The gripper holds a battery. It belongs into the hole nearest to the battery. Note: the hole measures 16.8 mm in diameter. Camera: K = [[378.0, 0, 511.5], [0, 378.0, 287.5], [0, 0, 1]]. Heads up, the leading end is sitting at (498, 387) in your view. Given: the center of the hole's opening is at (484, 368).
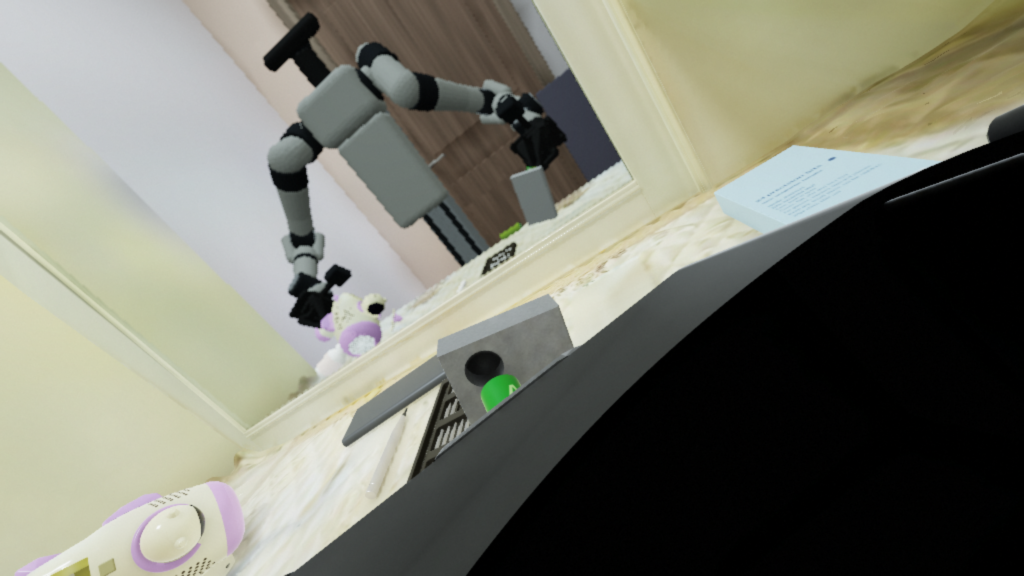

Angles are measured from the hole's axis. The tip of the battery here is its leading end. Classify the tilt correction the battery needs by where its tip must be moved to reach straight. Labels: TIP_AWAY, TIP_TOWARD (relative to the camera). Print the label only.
TIP_AWAY
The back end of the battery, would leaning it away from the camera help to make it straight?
No
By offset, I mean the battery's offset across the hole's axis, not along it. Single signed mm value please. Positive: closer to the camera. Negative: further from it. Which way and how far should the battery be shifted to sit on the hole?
-7.4
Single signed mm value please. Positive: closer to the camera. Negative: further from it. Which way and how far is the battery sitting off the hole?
7.4
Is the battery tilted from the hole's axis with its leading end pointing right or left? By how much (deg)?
10° left
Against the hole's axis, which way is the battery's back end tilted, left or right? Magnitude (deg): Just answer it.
10° right
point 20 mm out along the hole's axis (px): (489, 393)
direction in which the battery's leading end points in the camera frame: [-0.37, -0.48, 0.79]
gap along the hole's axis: 29.8 mm
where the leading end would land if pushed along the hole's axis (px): (489, 351)
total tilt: 20°
